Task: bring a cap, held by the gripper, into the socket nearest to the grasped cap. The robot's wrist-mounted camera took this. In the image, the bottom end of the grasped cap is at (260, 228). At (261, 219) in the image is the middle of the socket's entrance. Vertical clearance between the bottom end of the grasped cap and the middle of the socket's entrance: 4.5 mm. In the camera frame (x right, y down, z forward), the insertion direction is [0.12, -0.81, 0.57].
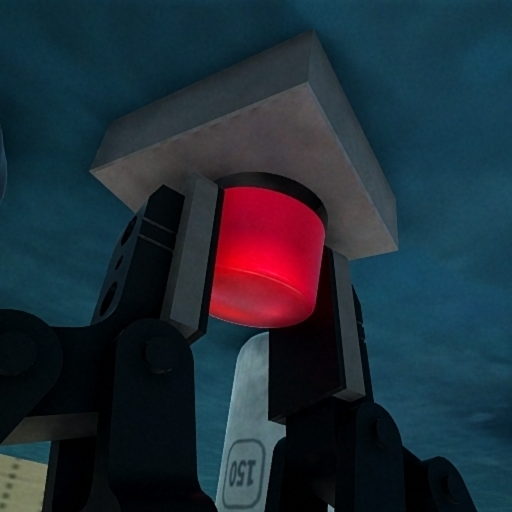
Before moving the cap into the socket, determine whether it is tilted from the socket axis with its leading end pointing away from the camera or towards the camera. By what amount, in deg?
Towards, 5.5°

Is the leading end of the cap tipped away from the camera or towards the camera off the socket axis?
Towards

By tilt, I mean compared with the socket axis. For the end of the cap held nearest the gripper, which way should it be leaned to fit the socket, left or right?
right

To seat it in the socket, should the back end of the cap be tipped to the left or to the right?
right

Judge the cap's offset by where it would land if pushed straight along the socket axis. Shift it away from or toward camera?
Away

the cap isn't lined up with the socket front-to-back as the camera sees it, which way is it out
forward, toward the camera

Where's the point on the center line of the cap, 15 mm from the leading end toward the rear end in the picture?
(247, 285)

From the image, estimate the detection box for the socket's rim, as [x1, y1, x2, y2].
[195, 171, 328, 257]

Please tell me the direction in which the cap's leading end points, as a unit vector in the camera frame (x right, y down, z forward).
[0.18, -0.86, 0.48]

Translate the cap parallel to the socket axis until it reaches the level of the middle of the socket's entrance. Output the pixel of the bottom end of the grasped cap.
(262, 213)

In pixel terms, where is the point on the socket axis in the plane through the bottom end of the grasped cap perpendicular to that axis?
(259, 234)

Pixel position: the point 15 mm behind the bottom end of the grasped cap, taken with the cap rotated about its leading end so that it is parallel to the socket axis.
(251, 283)
